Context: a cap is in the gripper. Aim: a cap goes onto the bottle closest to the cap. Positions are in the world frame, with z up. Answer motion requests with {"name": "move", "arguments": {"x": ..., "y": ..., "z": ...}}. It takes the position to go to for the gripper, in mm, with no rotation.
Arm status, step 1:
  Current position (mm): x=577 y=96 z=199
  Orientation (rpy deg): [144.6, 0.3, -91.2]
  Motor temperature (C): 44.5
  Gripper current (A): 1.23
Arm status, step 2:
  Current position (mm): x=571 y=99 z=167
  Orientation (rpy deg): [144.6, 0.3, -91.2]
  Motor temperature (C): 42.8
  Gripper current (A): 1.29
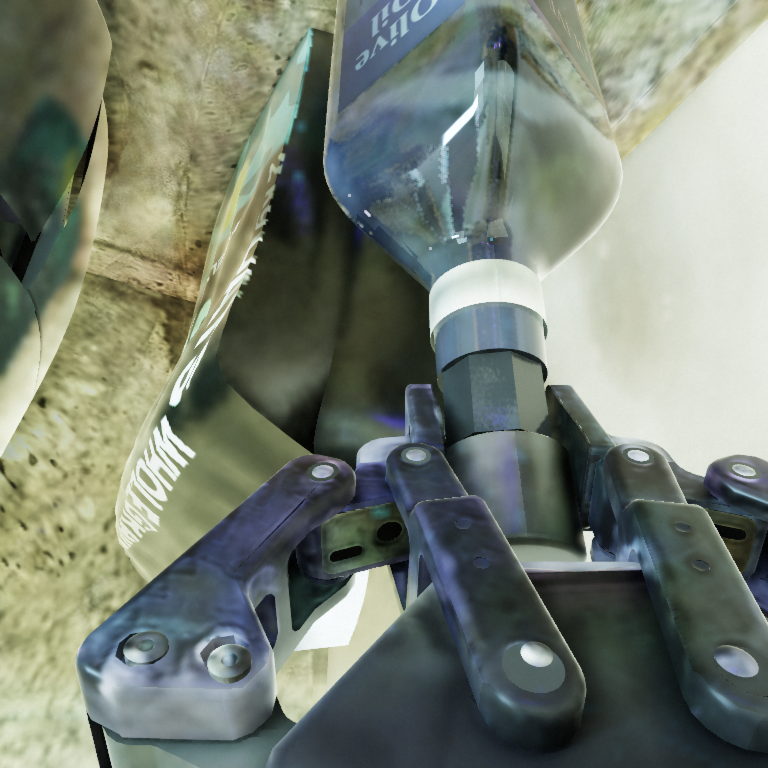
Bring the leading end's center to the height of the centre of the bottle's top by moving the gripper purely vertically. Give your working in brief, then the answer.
Now at x=571 y=99 z=167
Move by x=0 y=0 z=-3
x: 571 + 0 = 571
y: 99 + 0 = 99
z: 167 - 3 = 164
=> {"name": "move", "arguments": {"x": 571, "y": 99, "z": 164}}
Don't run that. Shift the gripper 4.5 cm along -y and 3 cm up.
{"name": "move", "arguments": {"x": 571, "y": 54, "z": 197}}
